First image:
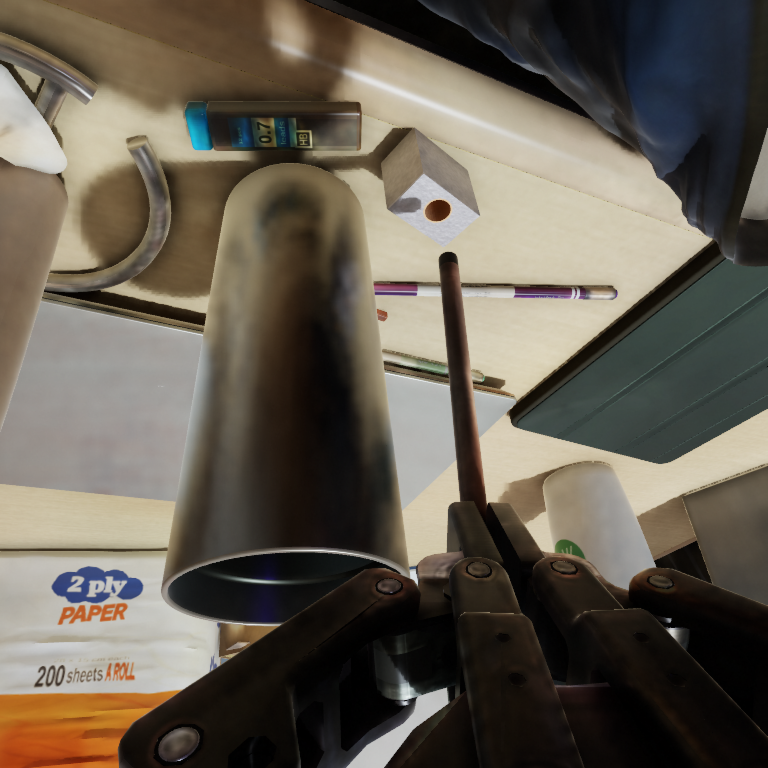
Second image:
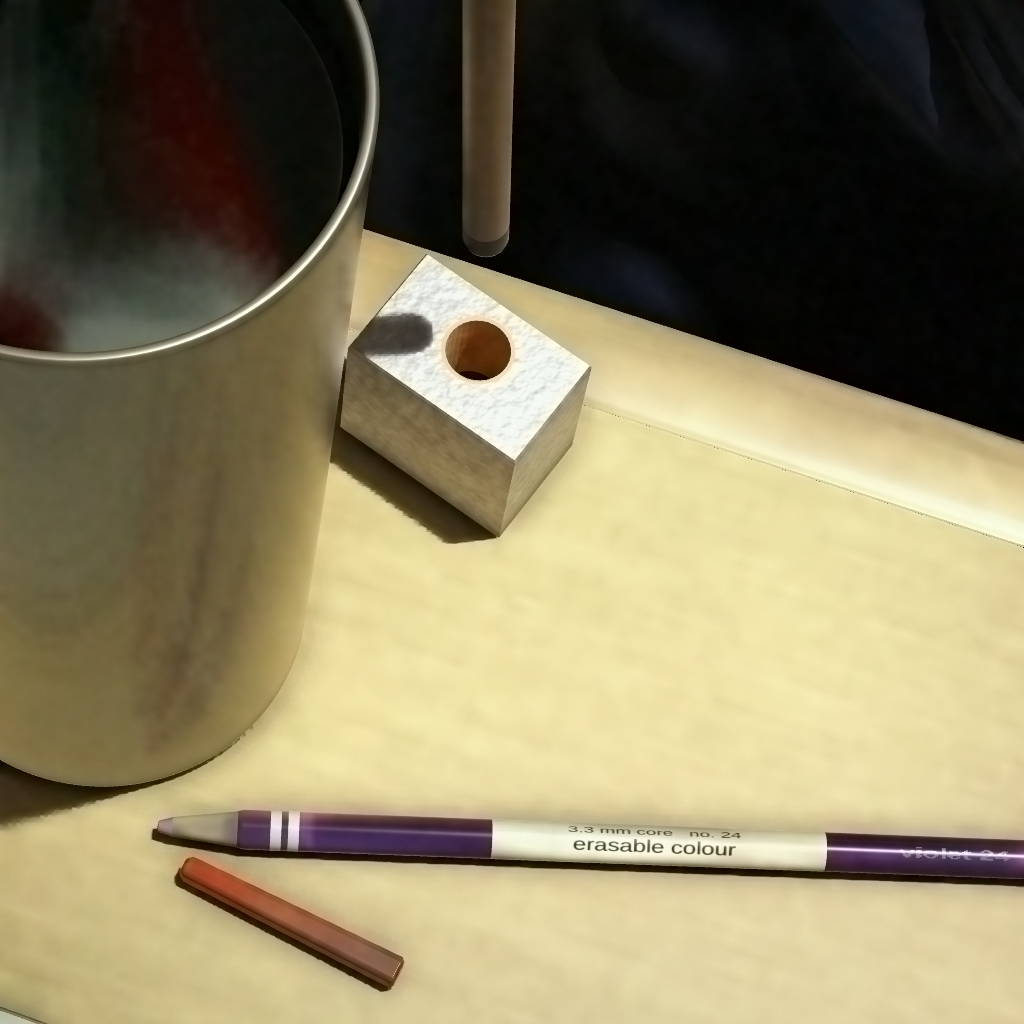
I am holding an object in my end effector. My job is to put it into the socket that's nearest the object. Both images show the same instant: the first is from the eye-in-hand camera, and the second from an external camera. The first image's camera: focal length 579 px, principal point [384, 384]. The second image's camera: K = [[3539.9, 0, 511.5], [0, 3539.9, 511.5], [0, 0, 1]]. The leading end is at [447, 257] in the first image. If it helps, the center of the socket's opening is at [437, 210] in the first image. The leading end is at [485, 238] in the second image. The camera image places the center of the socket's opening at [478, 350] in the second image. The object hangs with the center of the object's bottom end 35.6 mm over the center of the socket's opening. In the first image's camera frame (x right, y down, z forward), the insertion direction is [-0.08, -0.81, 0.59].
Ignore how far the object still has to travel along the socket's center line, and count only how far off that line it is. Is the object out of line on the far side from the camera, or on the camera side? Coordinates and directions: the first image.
On the camera side, 4.4 mm.
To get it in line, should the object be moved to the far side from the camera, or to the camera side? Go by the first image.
To the far side from the camera, 4.4 mm.
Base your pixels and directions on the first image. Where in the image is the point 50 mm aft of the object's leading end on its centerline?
[457, 354]
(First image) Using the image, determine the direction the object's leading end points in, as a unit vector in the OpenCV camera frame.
[-0.01, -0.81, 0.58]
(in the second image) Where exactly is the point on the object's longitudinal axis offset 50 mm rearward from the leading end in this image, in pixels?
[487, 97]
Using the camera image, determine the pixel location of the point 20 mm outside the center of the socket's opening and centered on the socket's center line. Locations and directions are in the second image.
[486, 301]
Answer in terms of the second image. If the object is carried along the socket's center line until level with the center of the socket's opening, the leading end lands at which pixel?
[470, 328]
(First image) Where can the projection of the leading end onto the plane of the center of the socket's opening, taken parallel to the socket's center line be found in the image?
[436, 203]
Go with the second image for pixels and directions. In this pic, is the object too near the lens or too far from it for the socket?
Too far
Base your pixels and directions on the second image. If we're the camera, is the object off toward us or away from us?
away from us
